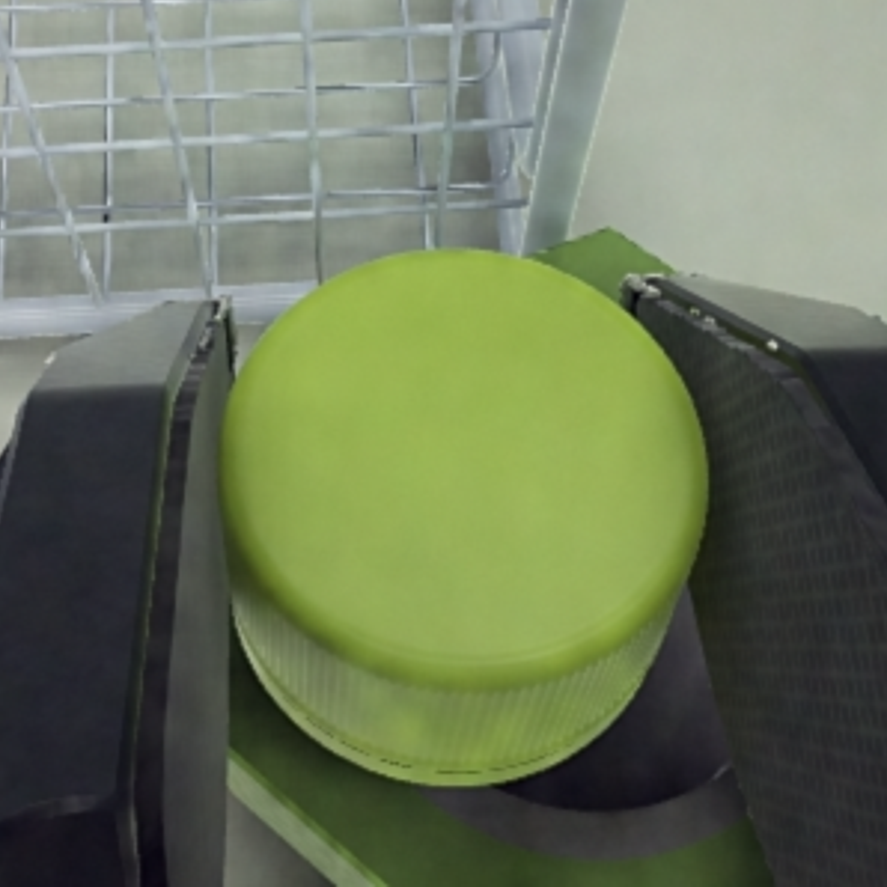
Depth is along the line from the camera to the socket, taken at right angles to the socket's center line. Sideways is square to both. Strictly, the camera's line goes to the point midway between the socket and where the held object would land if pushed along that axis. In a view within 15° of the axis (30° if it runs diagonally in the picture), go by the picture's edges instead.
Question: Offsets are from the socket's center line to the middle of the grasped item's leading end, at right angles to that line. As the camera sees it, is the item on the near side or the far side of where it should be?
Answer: the near side
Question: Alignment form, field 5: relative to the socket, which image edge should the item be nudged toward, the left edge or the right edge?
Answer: Right edge
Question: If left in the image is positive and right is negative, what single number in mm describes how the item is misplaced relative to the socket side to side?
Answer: +8.9 mm
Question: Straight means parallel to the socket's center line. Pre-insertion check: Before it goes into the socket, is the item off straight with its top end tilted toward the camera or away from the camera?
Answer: Its top end is tilted 7.5° away from the camera.
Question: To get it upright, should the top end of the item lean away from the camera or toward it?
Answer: toward
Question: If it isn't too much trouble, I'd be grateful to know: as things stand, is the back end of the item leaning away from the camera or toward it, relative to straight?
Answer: Away
